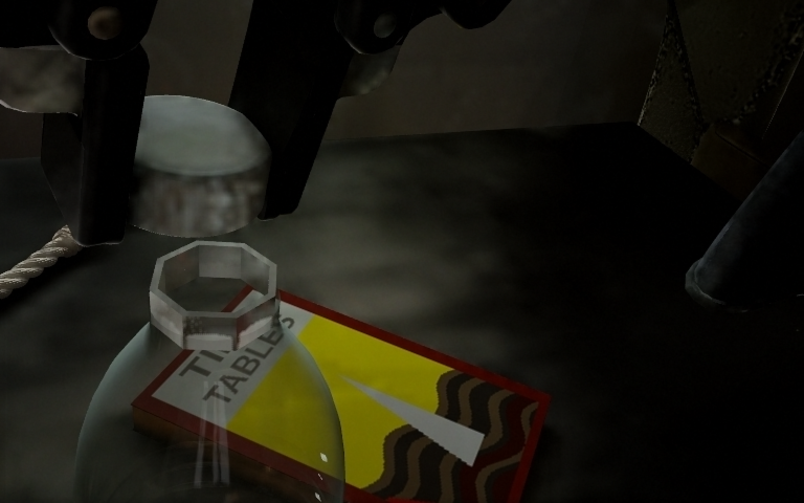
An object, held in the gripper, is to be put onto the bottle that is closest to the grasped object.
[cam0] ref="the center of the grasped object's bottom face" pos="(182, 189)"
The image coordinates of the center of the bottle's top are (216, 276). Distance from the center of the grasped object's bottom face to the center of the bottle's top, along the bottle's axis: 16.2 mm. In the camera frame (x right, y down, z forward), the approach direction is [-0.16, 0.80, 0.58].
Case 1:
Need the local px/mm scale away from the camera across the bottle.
3.3
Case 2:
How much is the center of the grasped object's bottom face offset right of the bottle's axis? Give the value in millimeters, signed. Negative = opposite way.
-6.0
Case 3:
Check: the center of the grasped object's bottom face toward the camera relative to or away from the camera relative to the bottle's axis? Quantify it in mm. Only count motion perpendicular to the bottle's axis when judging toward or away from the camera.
Away, 5.3 mm
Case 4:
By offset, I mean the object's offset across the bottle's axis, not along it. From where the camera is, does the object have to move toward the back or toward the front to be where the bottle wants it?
front
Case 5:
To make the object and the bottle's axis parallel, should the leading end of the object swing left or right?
Right
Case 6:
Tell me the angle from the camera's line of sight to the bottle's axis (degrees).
51 degrees
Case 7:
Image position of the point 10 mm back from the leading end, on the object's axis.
(187, 141)
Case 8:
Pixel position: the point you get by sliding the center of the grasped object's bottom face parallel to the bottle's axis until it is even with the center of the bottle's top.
(183, 259)
